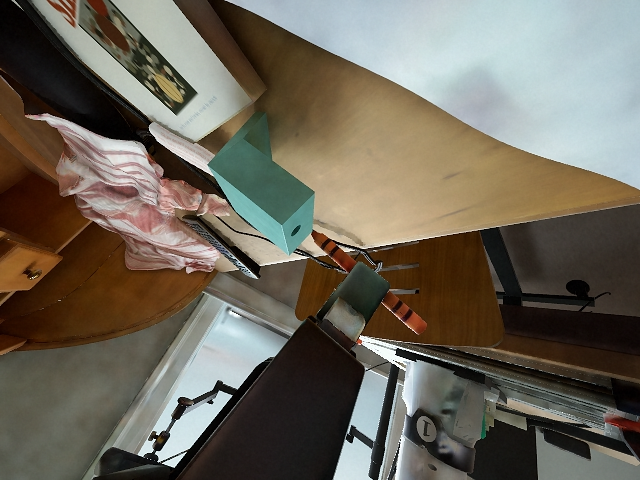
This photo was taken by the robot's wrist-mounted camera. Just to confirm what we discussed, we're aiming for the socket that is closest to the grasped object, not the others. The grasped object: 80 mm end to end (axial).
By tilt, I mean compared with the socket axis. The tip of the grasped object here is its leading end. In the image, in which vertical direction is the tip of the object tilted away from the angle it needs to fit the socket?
Up

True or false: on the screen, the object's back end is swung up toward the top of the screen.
False

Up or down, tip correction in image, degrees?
Down 3.0°

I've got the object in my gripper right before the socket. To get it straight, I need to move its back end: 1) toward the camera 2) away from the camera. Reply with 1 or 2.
2

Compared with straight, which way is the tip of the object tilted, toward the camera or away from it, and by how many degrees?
Away from the camera, 2.2°

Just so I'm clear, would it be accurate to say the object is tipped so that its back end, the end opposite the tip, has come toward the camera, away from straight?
Yes

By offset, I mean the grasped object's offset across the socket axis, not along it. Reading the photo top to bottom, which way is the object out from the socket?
Toward the top

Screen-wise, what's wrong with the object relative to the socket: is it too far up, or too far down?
It's too far up on the screen.
